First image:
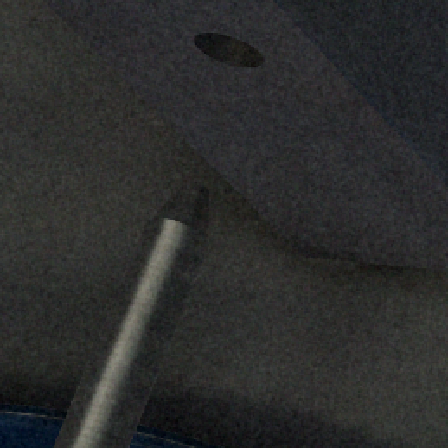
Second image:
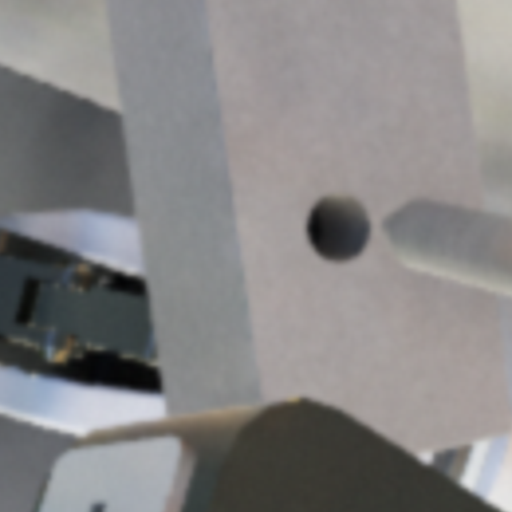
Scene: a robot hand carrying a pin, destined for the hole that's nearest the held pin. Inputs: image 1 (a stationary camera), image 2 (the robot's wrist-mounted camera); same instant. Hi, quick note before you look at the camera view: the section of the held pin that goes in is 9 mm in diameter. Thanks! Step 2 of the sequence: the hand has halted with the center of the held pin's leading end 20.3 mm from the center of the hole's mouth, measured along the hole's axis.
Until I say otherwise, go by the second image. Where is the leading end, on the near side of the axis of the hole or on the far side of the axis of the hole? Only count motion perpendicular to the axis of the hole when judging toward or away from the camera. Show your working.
The second image: leading end at x=392, y=226, hole at x=339, y=227
The first image: leading end at x=196, y=187, hole at x=229, y=50
Let g be the gap along the axis, d the offset away from the second image's camera, and s the offset downward in the second image
s ≈ 0.0 mm
In the second image it looks 7.0 mm out along the axis: 0.44 g + 0.9 d = 7.0
In the first image it looks 18.5 mm out along the axis: 0.93 g + 0.18 d - 0.32 s = 18.5
Solving: g = 20.3 mm, d = -2.2 mm
Final answer: Near side
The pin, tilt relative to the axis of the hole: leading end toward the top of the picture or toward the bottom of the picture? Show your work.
Leading end at x=392, y=226
20 mm back along its center line: x=468, y=245
If it were straight, that would be at x=469, y=225
The difference has a component of 20.0 px toward the bottom of the picture
At about 8.26 px/mm, that's 20.0 / 8.26 = 2.4 mm
Its tail end leans asin(2.4 / 20) = 7° that way, so its leading end points toward the top of the picture
Final answer: Up
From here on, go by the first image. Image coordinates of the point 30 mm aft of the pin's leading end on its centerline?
x=118, y=380
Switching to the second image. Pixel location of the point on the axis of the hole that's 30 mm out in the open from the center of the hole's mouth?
x=443, y=225
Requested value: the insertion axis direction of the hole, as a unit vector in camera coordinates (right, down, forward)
[-0.43, -0.09, 0.90]
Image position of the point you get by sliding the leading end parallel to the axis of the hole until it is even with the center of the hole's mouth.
x=325, y=228
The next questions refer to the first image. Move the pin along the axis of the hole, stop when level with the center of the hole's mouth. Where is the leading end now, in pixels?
x=243, y=52
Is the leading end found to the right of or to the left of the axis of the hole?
Right
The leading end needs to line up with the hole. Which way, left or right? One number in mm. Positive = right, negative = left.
-1.9
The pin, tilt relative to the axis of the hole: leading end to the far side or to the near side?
Far side
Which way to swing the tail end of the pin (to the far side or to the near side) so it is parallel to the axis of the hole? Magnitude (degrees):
Far side, 6°
